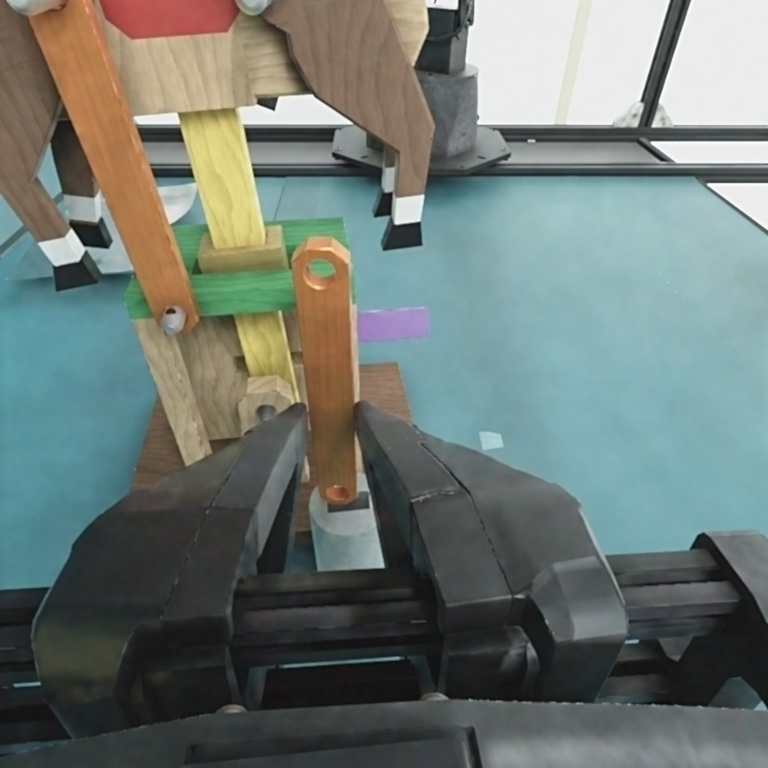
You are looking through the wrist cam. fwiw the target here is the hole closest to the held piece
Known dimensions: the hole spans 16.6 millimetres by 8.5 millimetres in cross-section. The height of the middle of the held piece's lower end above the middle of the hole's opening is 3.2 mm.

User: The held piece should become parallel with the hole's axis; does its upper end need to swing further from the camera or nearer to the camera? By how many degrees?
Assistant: further, 1°
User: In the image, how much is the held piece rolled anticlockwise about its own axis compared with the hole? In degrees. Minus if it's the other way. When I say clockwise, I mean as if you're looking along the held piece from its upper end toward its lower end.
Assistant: -8
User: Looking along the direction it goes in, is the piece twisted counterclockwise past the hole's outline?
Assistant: No.
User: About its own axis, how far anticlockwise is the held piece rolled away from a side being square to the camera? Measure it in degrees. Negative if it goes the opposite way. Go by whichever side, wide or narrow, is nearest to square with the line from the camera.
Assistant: -8
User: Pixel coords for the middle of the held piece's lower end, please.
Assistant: [339, 497]
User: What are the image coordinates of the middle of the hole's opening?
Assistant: [347, 501]
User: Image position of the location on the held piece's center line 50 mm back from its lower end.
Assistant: [332, 402]
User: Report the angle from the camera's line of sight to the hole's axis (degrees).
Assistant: 36°
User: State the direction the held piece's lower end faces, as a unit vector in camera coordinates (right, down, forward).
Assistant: [-0.01, 0.74, 0.67]
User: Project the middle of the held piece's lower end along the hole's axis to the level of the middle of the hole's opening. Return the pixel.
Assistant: [339, 503]
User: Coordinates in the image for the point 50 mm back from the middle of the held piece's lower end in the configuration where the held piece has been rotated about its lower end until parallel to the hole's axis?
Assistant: [331, 400]
